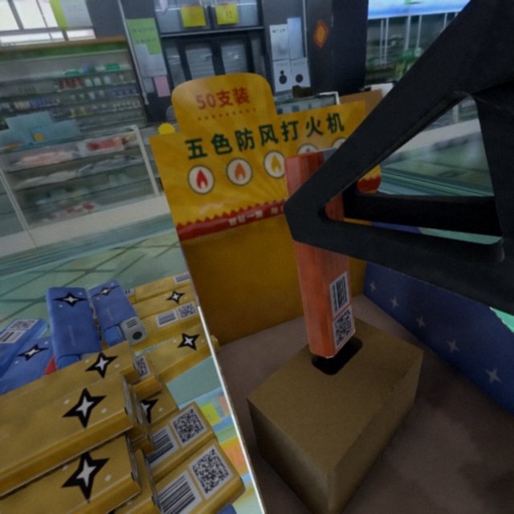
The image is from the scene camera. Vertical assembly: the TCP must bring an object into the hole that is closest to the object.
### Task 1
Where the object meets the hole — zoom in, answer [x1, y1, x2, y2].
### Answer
[240, 230, 410, 400]
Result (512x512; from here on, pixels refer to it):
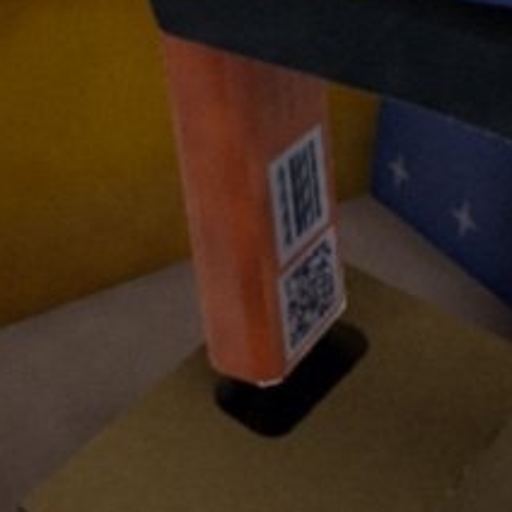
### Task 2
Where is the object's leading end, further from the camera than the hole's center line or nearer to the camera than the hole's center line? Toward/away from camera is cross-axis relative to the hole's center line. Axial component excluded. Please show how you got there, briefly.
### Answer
Lower end at (279, 333), hole at (292, 368)
Gap along the axis ≈ 4.4 mm
Pushed straight in, it lands at (279, 354)
Its miss has a component of 13.0 px further from the camera
Scale that way ≈ 5.04 px/mm
Offset = 13.0 / 5.04 = 2.6 mm
Answer: further
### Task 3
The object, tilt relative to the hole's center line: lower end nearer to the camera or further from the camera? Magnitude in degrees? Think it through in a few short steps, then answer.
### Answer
If it were straight, the object would be seen about 45° from end-on
It's seen about 55° from end-on
Its top leans 55 - 45 = 10° further from the camera, so its lower end points nearer to the camera
Answer: 10° nearer
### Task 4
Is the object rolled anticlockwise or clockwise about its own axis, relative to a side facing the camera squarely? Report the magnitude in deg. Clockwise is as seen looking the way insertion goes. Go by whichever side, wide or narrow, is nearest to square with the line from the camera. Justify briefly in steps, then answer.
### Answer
Across its lower end, its midline runs from (244, 323) to (316, 344)
Square to the camera, that would run from (238, 335) to (320, 331)
So it's rolled about 32° clockwise
Answer: 32° clockwise
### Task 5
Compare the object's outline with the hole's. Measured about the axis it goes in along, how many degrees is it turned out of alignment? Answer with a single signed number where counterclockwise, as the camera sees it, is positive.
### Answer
+8 degrees
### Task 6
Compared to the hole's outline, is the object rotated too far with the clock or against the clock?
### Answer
against
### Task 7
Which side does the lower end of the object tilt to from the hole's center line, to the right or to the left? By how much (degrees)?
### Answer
5° right
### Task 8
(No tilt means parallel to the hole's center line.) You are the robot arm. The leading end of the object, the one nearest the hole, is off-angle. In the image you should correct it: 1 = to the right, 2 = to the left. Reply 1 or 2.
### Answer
2
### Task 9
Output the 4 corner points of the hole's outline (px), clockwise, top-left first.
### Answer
(202, 396), (306, 301), (379, 340), (275, 447)
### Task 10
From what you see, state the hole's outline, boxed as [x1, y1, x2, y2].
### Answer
[202, 301, 379, 447]
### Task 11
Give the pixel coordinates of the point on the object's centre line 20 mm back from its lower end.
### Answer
(264, 214)
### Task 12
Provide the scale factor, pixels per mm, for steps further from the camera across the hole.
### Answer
5.1
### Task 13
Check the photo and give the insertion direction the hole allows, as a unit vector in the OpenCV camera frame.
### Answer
[0.13, 0.86, 0.48]
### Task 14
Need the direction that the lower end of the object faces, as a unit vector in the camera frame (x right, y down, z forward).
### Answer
[0.18, 0.94, 0.30]
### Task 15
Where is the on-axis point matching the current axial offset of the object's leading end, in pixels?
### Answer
(292, 346)
